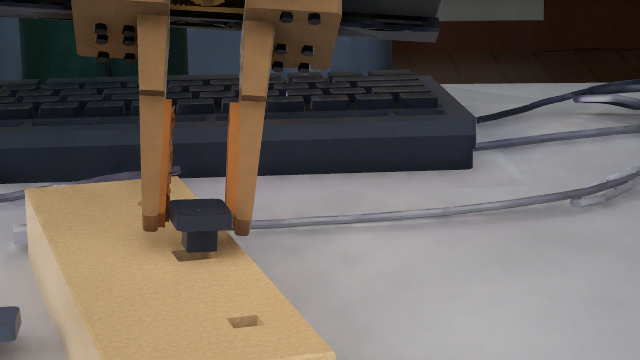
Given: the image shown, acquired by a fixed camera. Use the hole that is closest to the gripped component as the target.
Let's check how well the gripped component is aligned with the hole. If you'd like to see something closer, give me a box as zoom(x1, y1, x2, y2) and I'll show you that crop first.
zoom(140, 180, 250, 290)
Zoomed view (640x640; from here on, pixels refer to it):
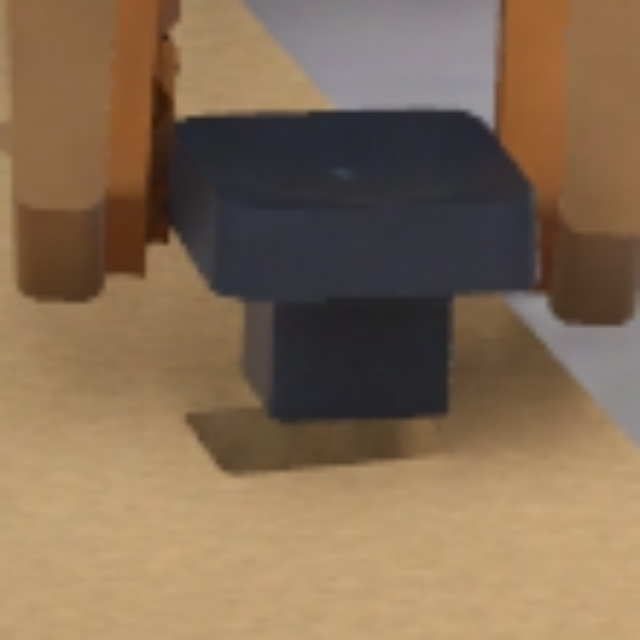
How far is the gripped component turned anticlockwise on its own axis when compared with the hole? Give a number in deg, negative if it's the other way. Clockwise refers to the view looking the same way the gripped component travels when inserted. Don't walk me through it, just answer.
-1
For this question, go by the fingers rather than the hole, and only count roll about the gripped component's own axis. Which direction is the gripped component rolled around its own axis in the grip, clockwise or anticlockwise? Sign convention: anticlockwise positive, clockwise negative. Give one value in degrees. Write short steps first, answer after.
Across its lower end, its midline runs from x=255, y=394 to x=433, y=387
Square in the fingers, that would run from x=253, y=388 to x=435, y=393
So it's rolled about 12° anticlockwise
Answer: 12
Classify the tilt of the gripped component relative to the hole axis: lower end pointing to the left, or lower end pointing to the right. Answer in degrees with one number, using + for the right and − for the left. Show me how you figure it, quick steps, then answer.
Lower end at x=344, y=391
10 mm back along its center line: x=351, y=189
If it were straight, that would be at x=337, y=187
The difference has a component of 13.7 px to the right
At about 21.35 px/mm, that's 13.7 / 21.35 = 0.6 mm
Its top leans asin(0.6 / 10) = 3° that way, so its lower end points to the left
Answer: -3
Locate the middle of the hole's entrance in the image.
x=314, y=434
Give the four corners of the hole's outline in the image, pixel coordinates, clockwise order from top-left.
x=179, y=413, x=401, y=392, x=452, y=454, x=225, y=477
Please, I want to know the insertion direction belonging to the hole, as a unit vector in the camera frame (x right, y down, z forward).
[0.01, 0.97, 0.24]
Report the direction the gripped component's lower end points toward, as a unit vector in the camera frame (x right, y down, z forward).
[-0.05, 0.96, 0.27]
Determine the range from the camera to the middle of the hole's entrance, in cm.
41.6 cm
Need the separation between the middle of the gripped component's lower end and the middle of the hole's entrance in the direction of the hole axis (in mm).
2.6 mm
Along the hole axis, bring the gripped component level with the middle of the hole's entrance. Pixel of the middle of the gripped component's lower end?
x=346, y=444
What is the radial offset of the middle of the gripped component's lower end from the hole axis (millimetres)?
2.4 mm
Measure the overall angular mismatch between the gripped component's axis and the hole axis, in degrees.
4°
